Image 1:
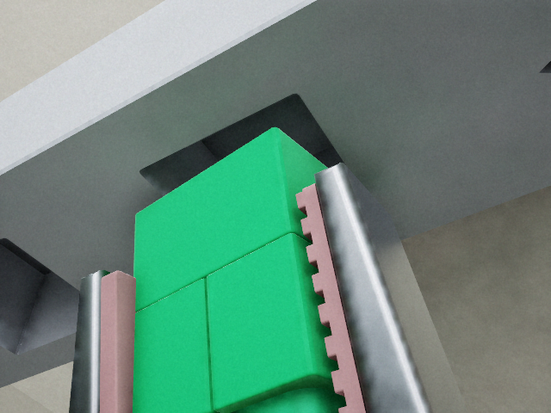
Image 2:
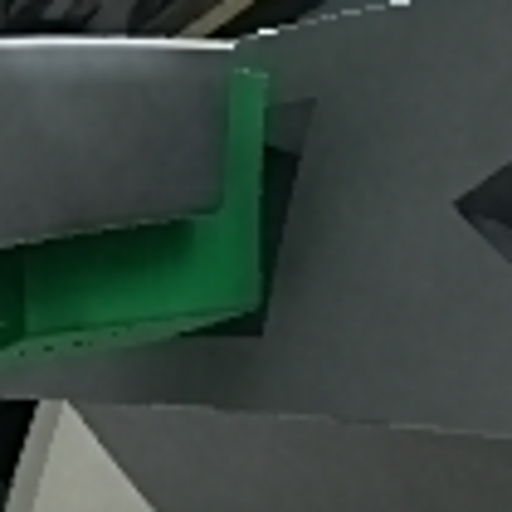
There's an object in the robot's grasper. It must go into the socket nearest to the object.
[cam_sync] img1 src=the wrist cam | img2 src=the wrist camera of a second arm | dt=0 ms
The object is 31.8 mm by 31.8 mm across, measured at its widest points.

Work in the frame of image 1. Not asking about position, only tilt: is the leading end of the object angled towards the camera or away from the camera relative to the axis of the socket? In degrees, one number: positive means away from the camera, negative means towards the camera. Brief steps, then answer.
Leading end at x=260, y=211
30 mm back along its center line: x=280, y=372
If it were straight, that would be at x=259, y=358
The difference has a component of 16.9 px away from the camera
At about 3.46 px/mm, that's 16.9 / 3.46 = 4.9 mm
Its tail end leans asin(4.9 / 30) = 9° that way, so its leading end points towards the camera
So: -9
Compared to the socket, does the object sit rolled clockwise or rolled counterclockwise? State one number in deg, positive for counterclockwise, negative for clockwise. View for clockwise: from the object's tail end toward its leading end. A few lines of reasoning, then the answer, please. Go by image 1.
Across its leading end, its midline runs from x=197, y=246 to x=332, y=171
Matched to the socket, that would run from x=189, y=241 to x=339, y=177
So it's rolled about 8° counterclockwise
So: 8
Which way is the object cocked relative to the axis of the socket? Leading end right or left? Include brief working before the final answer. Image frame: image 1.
Leading end at x=260, y=211
30 mm back along its center line: x=280, y=372
If it were straight, that would be at x=259, y=358
The difference has a component of 21.8 px right
At about 6.73 px/mm, that's 21.8 / 6.73 = 3.2 mm
Its tail end leans asin(3.2 / 30) = 6° that way, so its leading end points left
So: Left
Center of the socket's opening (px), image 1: x=262, y=193
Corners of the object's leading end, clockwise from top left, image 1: x=133, y=214, x=275, y=124, x=379, y=208, x=250, y=272
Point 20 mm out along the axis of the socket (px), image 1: x=262, y=277
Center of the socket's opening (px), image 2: x=225, y=221
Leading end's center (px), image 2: x=200, y=212
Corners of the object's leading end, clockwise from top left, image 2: x=152, y=128, x=267, y=71, x=261, y=308, x=151, y=342
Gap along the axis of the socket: 4.9 mm
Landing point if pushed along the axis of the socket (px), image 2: x=225, y=218
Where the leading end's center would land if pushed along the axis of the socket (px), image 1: x=260, y=192
